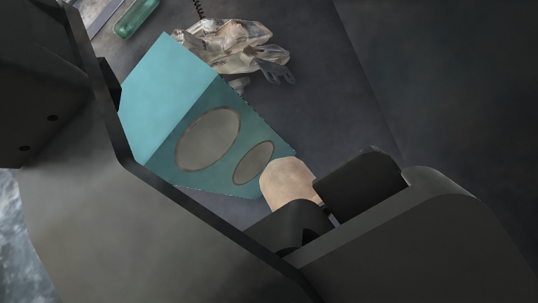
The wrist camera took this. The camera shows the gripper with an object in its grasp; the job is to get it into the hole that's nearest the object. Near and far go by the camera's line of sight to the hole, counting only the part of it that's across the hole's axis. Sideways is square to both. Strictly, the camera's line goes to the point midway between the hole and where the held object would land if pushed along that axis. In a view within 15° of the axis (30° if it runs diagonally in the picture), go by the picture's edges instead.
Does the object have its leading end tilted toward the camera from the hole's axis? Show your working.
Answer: If it were straight, the object would be seen about 69° from end-on
It's seen about 63° from end-on
Its back end leans 69 - 63 = 6° toward the camera, so its leading end points away from the camera
Answer: No
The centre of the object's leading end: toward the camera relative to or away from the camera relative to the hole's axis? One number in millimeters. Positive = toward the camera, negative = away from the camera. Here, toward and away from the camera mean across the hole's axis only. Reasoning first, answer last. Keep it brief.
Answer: Leading end at (273, 163), hole at (254, 163)
Gap along the axis ≈ 9.6 mm
Pushed straight in, it lands at (262, 154)
Its miss has a component of 0.4 px away from the camera
Scale that way ≈ 0.65 px/mm
Offset = 0.4 / 0.65 = 0.6 mm
Answer: -0.6
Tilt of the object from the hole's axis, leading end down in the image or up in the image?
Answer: Up
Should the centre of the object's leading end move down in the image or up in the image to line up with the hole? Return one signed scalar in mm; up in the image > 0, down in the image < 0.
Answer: -7.8
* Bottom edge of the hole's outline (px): (236, 183)
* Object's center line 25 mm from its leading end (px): (295, 196)
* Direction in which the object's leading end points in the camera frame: [-0.49, -0.72, 0.49]
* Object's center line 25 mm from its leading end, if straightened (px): (303, 190)
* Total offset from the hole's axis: 7.9 mm
